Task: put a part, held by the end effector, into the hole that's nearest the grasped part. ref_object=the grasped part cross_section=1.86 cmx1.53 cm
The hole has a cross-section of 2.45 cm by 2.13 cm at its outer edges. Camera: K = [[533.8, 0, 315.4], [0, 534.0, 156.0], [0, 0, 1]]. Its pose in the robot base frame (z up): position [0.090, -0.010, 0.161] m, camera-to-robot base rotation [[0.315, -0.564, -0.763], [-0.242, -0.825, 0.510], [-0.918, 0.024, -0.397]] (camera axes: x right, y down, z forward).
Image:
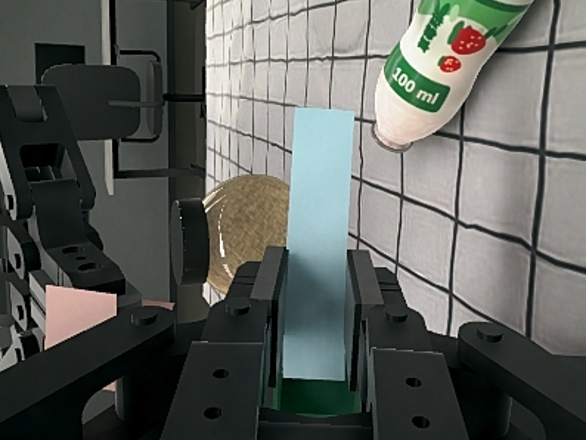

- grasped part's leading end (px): (312, 368)
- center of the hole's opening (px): (320, 389)
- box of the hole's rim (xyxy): [274, 365, 367, 416]
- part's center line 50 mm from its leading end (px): (321, 196)
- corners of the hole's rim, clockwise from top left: (279, 365), (360, 369), (367, 416), (274, 412)
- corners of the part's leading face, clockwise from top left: (282, 356), (341, 359), (344, 380), (280, 377)
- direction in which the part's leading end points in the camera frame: [-0.05, 1.00, 0.00]
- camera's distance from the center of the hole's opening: 16.4 cm
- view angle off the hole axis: 55°
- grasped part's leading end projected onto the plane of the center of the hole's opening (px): (311, 377)
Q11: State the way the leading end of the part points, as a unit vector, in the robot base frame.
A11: [-0.58, -0.81, 0.07]
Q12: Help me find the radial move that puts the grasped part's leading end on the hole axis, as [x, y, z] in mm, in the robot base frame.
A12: [4.1, -4.2, -0.3]
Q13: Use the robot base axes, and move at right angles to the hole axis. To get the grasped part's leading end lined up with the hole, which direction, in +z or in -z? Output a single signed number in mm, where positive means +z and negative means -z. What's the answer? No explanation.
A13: -0.3
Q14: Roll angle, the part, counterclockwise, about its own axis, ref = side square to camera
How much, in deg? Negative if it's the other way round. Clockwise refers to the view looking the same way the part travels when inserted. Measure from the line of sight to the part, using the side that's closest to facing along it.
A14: 2
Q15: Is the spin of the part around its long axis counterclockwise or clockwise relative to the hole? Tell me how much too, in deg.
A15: 0°
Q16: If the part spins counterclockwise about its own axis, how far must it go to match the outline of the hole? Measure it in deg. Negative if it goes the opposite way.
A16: 0
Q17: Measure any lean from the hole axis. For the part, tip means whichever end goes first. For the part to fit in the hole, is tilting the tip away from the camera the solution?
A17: Yes
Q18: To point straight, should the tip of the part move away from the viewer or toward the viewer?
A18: away
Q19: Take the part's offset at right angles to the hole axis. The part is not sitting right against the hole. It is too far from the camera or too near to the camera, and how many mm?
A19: Too far from the camera, by 5.2 mm.
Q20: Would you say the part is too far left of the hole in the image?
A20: Yes
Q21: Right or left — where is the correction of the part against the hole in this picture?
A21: Right
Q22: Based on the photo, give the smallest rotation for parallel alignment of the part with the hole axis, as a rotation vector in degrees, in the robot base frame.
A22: [3, -3, -10]
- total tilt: 11°
